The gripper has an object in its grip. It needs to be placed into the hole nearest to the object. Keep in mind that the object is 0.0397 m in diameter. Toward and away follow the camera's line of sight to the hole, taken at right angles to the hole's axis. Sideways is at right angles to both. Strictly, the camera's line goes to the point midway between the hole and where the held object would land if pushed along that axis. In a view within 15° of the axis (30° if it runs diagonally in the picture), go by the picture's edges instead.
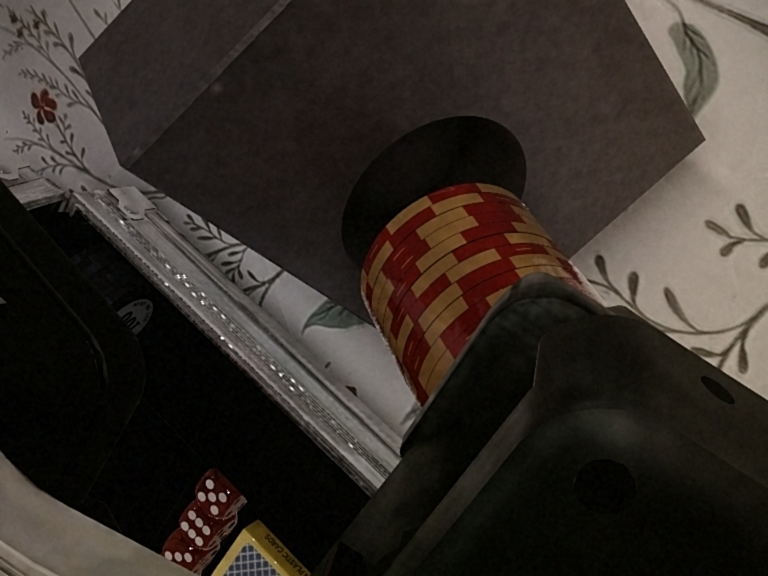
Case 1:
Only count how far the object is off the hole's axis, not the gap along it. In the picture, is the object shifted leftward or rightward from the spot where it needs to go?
It's shifted leftward.
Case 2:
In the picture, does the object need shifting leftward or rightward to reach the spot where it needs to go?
It needs shifting rightward.
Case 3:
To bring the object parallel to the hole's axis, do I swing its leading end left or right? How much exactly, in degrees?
2 deg left
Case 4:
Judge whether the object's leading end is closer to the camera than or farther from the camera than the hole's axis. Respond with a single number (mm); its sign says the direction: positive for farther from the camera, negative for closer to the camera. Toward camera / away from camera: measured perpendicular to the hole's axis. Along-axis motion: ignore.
1.9
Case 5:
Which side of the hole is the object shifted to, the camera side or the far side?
The far side, 1.9 mm.
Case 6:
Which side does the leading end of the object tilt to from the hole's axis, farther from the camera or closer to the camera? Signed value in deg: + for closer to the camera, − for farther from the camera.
-4
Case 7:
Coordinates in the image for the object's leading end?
[448, 262]
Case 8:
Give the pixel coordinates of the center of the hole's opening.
[436, 206]
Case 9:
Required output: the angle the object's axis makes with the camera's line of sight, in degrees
46
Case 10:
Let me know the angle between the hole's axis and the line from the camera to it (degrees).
47
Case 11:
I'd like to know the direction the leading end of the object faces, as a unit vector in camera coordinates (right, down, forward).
[-0.35, -0.62, 0.70]
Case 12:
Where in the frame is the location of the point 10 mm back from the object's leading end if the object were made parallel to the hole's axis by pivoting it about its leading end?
[470, 292]
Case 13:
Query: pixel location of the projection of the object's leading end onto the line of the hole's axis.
[464, 242]
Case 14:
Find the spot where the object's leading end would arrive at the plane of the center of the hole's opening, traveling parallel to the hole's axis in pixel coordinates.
[421, 225]
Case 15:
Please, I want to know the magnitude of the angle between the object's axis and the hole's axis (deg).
4
